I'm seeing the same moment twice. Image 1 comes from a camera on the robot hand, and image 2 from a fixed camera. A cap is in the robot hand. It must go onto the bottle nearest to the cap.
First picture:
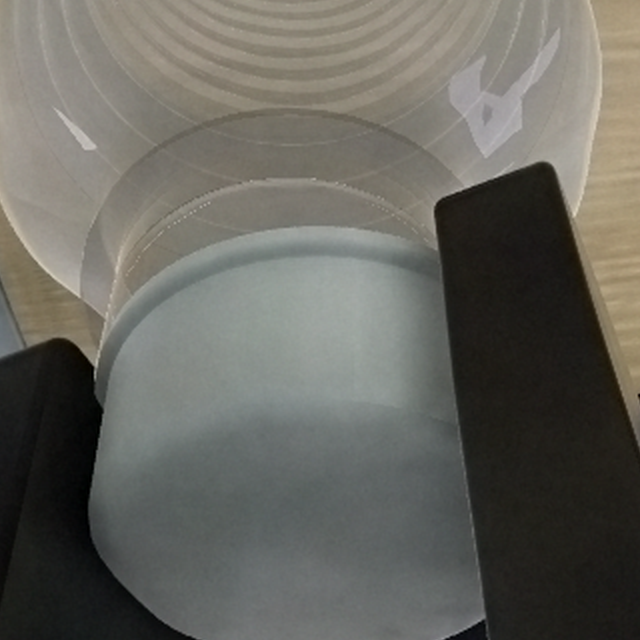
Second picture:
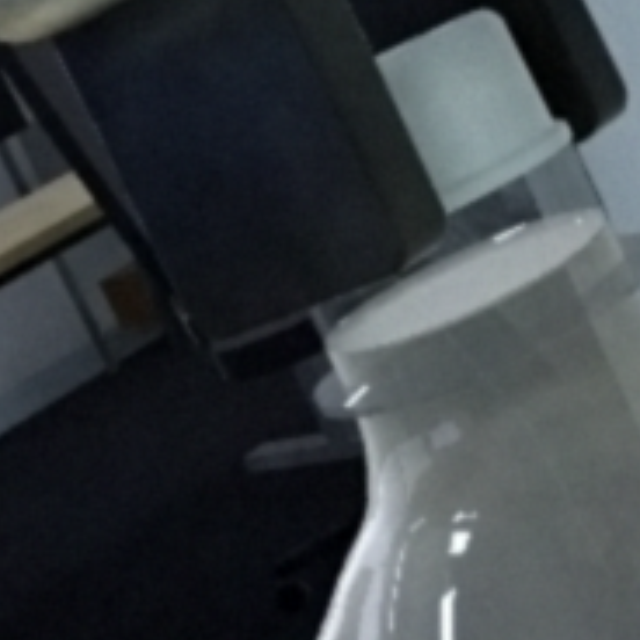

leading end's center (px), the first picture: [319, 402]
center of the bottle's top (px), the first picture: [290, 334]
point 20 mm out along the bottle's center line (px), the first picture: [291, 561]
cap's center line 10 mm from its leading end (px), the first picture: [319, 526]
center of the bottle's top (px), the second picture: [464, 279]
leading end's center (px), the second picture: [410, 213]
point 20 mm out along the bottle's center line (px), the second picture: [359, 56]
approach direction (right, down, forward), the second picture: [0.43, 0.89, 0.17]
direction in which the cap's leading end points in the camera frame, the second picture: [0.43, 0.90, 0.10]
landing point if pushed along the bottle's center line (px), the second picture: [446, 289]
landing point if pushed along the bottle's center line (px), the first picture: [317, 335]
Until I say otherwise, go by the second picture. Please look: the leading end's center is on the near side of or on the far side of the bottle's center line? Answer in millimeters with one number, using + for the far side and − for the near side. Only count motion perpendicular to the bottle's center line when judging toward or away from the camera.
-1
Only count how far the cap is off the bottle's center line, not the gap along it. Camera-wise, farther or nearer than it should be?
Nearer
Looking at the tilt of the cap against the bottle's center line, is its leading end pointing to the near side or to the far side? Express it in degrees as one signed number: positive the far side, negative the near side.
-3.7
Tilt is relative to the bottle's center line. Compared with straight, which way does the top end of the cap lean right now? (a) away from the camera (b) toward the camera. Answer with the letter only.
a
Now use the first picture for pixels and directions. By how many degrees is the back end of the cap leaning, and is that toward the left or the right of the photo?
1.5°, toward the left.
